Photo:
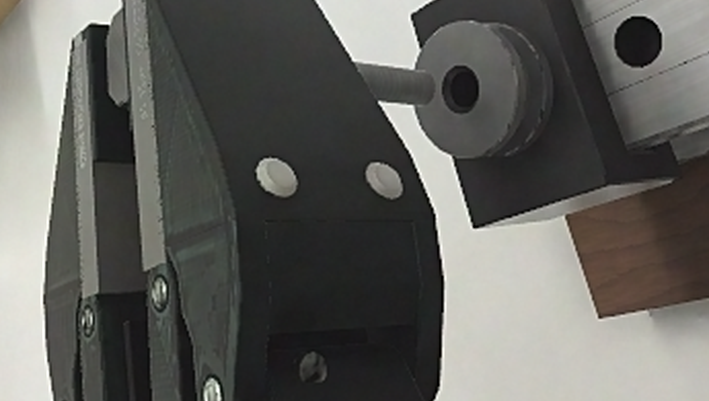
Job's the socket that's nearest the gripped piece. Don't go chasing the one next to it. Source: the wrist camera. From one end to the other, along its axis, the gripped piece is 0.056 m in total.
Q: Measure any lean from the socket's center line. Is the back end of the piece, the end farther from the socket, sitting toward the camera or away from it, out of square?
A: Away from it

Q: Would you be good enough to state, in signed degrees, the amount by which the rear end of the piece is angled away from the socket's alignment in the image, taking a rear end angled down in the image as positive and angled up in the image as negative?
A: -5°

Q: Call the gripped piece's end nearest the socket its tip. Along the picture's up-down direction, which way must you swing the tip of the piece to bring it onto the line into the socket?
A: Upward
